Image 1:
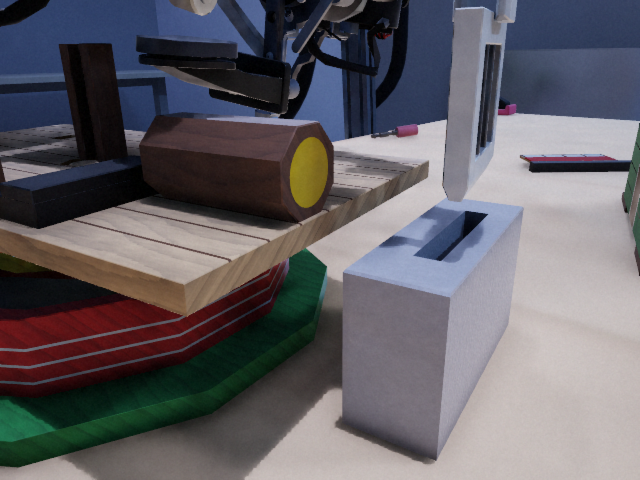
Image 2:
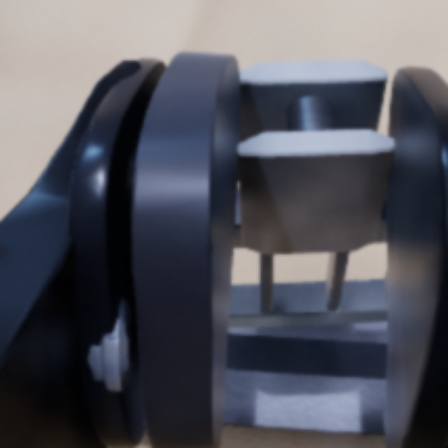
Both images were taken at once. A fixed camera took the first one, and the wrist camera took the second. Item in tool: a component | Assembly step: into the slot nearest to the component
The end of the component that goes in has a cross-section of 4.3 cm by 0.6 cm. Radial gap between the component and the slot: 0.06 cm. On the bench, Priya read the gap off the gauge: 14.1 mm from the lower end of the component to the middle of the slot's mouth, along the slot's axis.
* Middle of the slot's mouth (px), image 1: (454, 232)
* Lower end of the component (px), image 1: (469, 182)
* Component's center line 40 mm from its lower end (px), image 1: (484, 22)
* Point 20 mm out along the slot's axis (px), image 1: (461, 161)
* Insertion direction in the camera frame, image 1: [0.01, 0.94, 0.35]
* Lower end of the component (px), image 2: (297, 317)
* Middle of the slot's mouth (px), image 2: (305, 356)
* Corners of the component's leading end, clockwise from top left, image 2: (180, 310), (412, 301), (414, 323), (180, 332)
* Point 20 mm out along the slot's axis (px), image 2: (309, 318)
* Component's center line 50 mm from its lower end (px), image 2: (309, 175)
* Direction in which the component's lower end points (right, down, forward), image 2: [-0.01, 0.52, 0.85]
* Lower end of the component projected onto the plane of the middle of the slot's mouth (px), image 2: (295, 344)
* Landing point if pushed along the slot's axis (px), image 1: (465, 231)

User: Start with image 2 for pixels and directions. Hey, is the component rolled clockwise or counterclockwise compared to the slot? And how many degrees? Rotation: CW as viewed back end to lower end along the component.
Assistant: Counterclockwise, 6 degrees

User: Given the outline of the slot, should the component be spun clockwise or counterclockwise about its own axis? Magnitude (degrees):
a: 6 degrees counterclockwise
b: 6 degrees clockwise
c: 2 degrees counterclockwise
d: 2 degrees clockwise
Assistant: b

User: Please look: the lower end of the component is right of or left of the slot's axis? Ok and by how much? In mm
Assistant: Left, 2 mm

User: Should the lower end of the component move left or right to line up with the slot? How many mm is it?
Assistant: Right, 2 mm

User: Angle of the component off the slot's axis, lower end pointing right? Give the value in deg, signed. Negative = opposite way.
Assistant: 0

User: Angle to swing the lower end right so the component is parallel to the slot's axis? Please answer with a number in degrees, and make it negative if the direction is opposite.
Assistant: 0

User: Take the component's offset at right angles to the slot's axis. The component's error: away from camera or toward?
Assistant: Away from the camera.

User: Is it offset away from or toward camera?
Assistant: Away

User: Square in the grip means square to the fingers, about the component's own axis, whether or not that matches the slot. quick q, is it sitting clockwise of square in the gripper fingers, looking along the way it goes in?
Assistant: no

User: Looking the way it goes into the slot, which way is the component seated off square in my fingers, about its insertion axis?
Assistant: Counterclockwise
